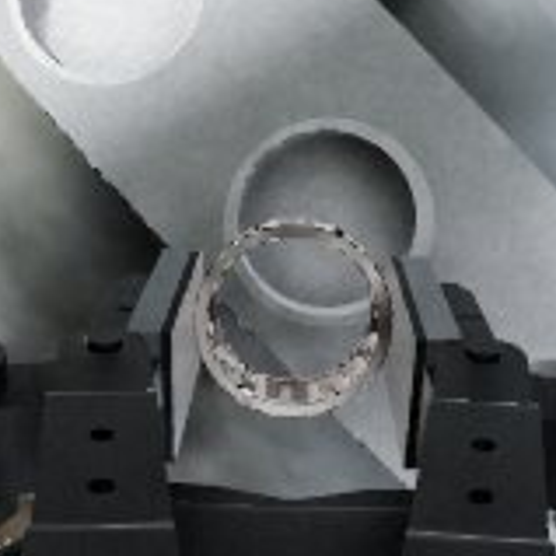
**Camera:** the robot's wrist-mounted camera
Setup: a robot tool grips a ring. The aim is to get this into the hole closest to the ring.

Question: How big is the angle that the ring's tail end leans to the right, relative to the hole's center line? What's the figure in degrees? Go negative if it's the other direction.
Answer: -0.3
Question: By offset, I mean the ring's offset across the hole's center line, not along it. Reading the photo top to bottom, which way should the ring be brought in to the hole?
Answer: Toward the top
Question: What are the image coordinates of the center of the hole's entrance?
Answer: [329, 223]
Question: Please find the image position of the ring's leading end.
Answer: [293, 305]
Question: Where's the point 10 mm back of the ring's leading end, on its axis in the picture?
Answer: [293, 314]
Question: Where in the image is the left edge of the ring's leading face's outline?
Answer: [203, 304]
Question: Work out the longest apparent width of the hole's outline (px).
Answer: 190
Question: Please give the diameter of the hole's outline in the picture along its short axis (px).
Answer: 186
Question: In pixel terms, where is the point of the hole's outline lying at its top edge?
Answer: [329, 128]
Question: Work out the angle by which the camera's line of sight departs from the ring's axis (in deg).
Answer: 9.3
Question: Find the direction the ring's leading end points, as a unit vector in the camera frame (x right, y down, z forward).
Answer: [0.04, 0.12, 0.99]
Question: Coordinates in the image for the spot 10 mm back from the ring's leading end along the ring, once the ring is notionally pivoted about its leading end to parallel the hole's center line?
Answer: [293, 315]
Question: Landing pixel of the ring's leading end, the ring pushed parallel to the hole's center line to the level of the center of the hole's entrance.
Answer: [293, 295]
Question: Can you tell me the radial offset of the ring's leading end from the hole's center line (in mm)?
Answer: 16.4
